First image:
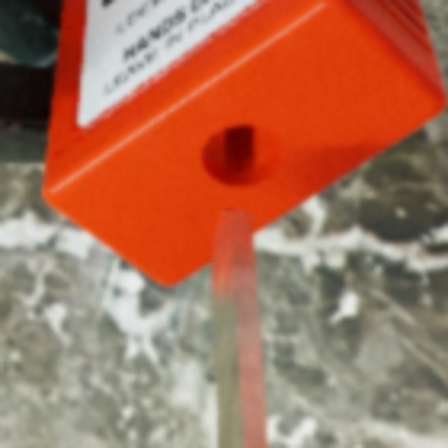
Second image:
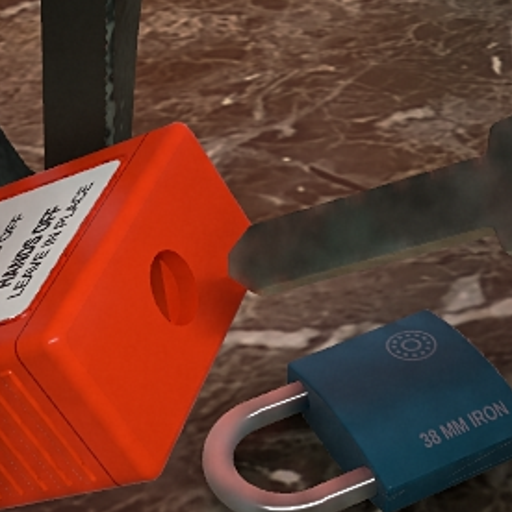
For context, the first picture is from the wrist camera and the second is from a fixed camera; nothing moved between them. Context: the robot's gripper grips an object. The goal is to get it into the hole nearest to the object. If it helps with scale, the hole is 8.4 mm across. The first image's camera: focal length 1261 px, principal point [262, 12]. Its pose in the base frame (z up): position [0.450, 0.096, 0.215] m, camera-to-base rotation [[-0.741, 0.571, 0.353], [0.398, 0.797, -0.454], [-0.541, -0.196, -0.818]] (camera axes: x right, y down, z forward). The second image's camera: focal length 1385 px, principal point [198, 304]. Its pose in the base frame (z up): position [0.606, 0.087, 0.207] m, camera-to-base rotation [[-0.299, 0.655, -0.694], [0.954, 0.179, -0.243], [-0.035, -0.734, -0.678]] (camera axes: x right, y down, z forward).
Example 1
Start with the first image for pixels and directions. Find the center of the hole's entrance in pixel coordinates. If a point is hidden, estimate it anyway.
[242, 156]

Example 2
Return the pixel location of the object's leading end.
[230, 218]

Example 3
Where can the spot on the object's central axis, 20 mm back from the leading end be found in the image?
[239, 392]

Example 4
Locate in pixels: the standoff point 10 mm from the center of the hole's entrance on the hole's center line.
[248, 227]

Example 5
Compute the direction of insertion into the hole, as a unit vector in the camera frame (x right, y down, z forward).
[-0.07, -0.59, 0.81]

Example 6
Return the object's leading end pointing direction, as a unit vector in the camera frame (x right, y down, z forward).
[-0.06, -0.59, 0.81]

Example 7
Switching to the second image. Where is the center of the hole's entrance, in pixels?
[174, 287]

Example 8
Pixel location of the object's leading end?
[232, 267]

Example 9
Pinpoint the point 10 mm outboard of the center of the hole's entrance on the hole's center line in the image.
[252, 265]

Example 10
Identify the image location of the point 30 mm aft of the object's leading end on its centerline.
[505, 188]

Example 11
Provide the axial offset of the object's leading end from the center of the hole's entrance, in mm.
8.7 mm

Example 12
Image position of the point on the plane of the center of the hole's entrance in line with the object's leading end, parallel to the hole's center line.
[165, 287]

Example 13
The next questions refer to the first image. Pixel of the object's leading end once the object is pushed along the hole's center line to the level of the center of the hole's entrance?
[226, 156]

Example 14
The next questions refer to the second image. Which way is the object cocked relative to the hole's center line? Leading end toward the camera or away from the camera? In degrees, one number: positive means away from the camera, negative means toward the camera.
0

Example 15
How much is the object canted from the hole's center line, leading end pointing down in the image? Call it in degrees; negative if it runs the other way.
0

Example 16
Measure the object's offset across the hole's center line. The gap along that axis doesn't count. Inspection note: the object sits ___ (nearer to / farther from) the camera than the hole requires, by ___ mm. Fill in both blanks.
Nearer to, 1.6 mm

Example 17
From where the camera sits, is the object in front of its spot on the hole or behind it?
in front

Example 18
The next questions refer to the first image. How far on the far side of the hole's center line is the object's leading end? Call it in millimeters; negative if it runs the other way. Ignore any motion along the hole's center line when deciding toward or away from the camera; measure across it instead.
-0.1
